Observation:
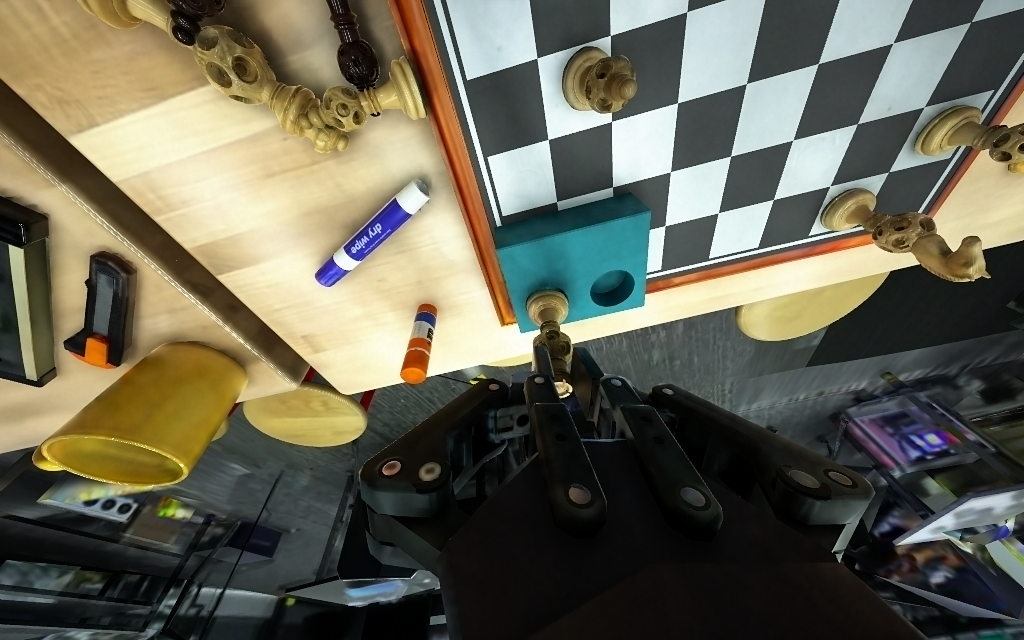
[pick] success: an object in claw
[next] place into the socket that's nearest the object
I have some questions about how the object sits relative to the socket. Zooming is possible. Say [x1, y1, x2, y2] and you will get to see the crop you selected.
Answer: [430, 250, 610, 430]
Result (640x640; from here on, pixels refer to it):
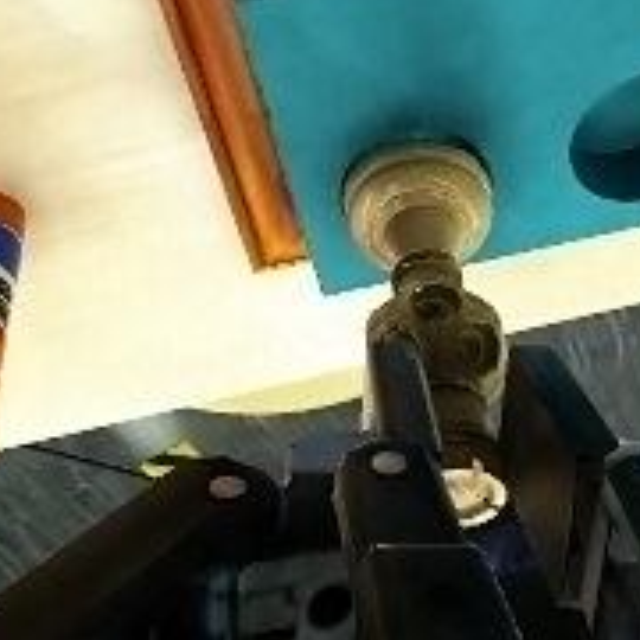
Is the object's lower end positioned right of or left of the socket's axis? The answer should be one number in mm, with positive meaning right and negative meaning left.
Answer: -0.1
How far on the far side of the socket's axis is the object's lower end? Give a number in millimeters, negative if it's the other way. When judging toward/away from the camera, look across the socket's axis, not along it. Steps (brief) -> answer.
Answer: Leading end at [415, 197], socket at [415, 193]
Gap along the axis ≈ 6.9 mm
Pushed straight in, it lands at [410, 177]
Its miss has a component of 16.4 px toward the camera
Scale that way ≈ 3.69 px/mm
Offset = 16.4 / 3.69 = 4.4 mm
=> -4.4
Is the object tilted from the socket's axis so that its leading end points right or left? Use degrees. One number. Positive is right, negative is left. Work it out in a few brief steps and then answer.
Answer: Leading end at [415, 197]
50 mm back along its center line: [439, 380]
If it were straight, that would be at [462, 377]
The difference has a component of 22.9 px left
At about 5.91 px/mm, that's 22.9 / 5.91 = 3.9 mm
Its tail end leans asin(3.9 / 50) = 4° that way, so its leading end points right
=> 4
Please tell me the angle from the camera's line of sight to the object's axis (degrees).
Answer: 39
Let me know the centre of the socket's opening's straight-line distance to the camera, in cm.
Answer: 23.0 cm
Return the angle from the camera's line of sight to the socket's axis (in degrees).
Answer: 39
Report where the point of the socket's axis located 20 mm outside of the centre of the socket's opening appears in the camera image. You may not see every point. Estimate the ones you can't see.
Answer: [431, 254]
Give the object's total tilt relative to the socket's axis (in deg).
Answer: 4
